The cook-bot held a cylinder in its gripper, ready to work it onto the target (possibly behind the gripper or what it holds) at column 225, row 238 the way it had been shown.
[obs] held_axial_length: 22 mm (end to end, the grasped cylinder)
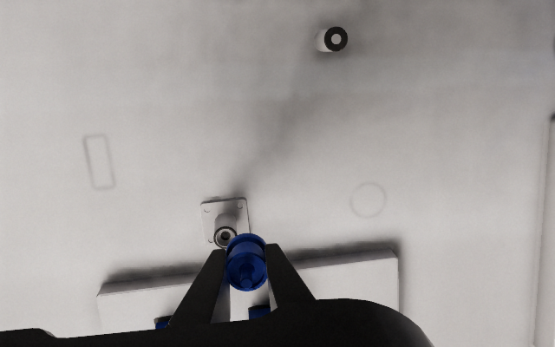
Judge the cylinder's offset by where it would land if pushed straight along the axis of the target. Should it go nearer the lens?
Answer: Yes

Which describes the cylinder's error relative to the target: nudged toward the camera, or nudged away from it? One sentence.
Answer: It's nudged away from the camera.

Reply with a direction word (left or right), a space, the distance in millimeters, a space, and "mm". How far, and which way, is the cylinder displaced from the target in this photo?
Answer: right 7 mm

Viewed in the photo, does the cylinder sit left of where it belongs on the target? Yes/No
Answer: No

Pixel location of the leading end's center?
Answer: x=247, y=252

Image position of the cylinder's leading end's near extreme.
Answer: x=246, y=232

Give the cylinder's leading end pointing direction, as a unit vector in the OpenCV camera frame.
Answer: [-0.05, -0.25, 0.97]

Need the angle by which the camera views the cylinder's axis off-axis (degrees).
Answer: 24°

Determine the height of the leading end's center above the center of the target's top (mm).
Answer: 7 mm

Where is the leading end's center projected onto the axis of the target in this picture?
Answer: x=225, y=245

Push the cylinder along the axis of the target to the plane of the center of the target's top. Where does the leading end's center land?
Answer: x=246, y=244
